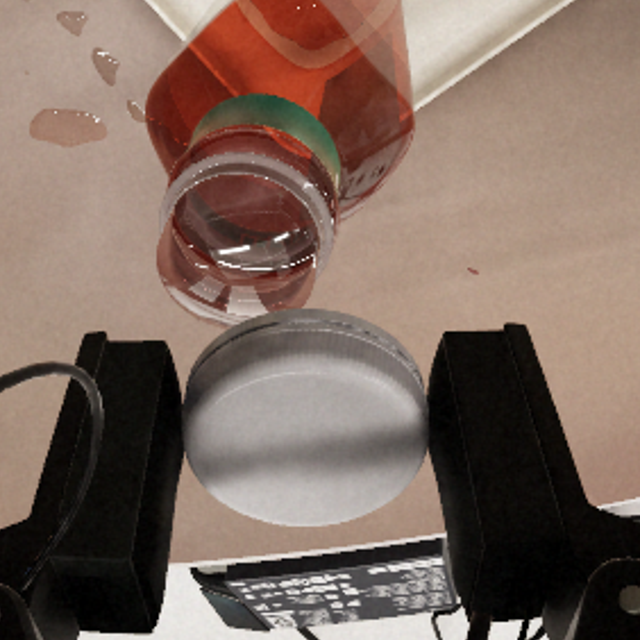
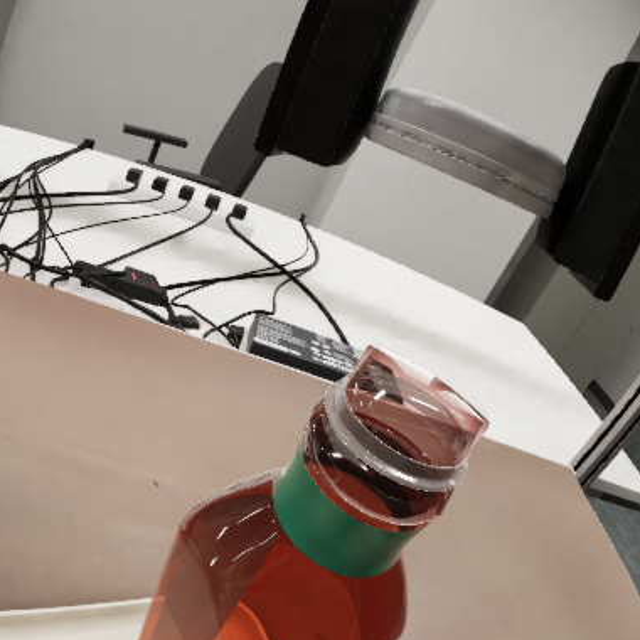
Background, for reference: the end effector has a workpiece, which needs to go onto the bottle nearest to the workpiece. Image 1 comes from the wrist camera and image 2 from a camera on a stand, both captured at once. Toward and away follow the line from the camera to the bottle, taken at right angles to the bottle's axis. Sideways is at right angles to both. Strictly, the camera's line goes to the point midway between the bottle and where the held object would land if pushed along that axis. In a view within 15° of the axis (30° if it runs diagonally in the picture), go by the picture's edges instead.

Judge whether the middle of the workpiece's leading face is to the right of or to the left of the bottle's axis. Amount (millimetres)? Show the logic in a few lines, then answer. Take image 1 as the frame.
Leading end at [305, 404], bottle at [234, 268]
Gap along the axis ≈ 45.7 mm
Pushed straight on, it lands at [322, 256]
Its miss has a component of 83.6 px to the right
Scale that way ≈ 4.65 px/mm
Offset = 83.6 / 4.65 = 18.0 mm
Answer: 18.0 mm right
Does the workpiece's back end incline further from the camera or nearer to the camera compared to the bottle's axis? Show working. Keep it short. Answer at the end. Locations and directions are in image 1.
Leading end at [305, 404]
10 mm back along its center line: [306, 446]
If it were straight, that would be at [300, 447]
The difference has a component of 1.4 px nearer to the camera
At about 4.33 px/mm, that's 1.4 / 4.33 = 0.3 mm
Its back end leans asin(0.3 / 10) = 2° that way, so its leading end points further from the camera
Answer: nearer
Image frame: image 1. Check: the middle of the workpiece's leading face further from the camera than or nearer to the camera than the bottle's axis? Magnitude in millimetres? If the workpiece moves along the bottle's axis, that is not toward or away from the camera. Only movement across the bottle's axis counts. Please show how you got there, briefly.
Image 1: leading end at [305, 404], bottle at [234, 268]
Image 2: leading end at [457, 174], bottle at [429, 384]
Let g be the gap along the axis, d the offset away from image 1's camera, and s the offset to the right in image 1
s ≈ 18.0 mm
In image 1 it looks 18.7 mm out along the axis: 0.58 g + 0.81 d - 0.07 s = 18.7
In image 2 it looks 39.0 mm out along the axis: 0.93 g + 0.38 d - 0.02 s = 39.0
Solving: g = 45.6 mm, d = -8.0 mm
Answer: 8.0 mm nearer
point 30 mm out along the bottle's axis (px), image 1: [210, 357]
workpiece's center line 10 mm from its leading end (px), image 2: [476, 130]
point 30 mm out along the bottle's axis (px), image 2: [496, 279]
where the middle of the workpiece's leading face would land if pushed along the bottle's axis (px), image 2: [356, 354]
